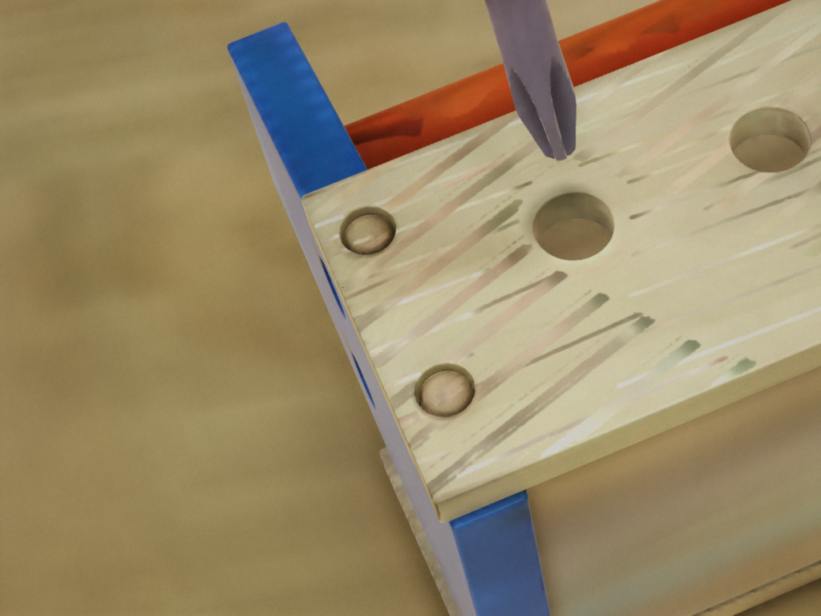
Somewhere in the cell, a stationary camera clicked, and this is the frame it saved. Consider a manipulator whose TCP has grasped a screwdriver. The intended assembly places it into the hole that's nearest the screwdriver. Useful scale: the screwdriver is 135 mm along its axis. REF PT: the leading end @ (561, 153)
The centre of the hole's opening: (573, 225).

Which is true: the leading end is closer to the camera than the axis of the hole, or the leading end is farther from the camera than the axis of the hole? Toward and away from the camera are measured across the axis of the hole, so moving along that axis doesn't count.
closer

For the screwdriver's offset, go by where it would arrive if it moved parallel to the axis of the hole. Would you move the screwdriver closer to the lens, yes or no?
No

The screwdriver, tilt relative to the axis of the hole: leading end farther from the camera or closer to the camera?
closer

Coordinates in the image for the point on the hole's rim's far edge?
(570, 192)

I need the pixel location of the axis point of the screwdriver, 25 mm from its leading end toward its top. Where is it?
(527, 41)

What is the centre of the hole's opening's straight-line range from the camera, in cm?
34.7 cm

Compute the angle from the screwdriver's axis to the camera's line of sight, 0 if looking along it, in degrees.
49°

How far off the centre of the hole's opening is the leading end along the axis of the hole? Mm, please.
27 mm

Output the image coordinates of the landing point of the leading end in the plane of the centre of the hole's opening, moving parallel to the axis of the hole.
(570, 237)

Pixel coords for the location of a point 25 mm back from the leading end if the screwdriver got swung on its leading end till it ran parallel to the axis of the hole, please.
(550, 64)
